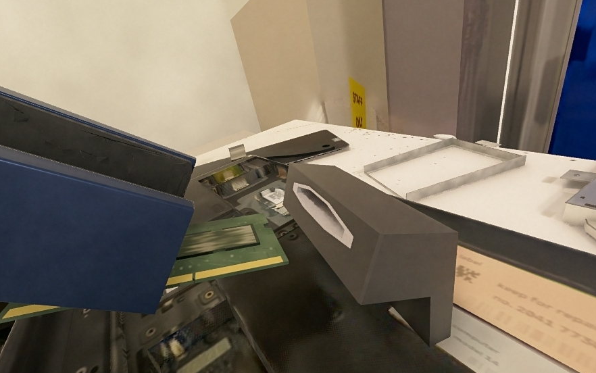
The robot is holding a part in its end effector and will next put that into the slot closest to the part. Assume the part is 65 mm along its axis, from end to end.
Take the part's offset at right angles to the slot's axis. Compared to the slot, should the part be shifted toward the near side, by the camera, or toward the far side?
Toward the near side, 4.3 mm.
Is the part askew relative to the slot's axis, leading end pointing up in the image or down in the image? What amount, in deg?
9 deg up
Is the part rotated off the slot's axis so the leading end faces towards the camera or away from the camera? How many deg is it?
6 deg towards
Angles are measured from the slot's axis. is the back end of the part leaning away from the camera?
yes
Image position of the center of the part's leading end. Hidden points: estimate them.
(274, 234)
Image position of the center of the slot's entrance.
(316, 206)
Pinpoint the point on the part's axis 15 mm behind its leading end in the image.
(226, 242)
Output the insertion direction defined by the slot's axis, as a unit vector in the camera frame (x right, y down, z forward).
[0.96, 0.02, 0.29]
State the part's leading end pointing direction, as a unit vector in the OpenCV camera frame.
[0.97, -0.14, 0.21]
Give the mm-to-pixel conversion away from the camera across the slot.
1.5
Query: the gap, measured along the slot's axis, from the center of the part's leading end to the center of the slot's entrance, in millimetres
12.7
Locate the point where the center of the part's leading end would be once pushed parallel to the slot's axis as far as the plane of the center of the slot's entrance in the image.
(310, 233)
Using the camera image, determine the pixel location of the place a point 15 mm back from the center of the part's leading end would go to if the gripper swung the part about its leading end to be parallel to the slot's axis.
(226, 235)
